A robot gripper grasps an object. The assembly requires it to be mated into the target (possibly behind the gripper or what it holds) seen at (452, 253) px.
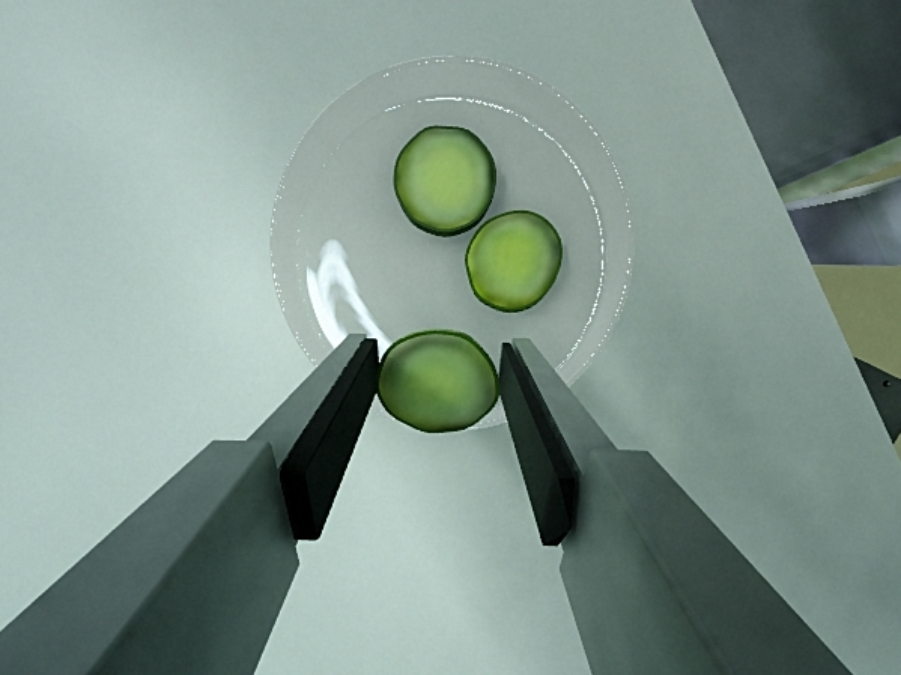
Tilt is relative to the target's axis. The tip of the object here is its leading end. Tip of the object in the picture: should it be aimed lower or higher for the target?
lower
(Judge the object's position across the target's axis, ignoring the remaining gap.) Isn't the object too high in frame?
No
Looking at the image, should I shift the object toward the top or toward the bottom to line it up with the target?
Shift it toward the top of the image.
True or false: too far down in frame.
True
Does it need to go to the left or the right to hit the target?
right
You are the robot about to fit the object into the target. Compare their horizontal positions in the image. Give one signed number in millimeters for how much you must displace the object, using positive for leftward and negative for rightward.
-3.3 mm
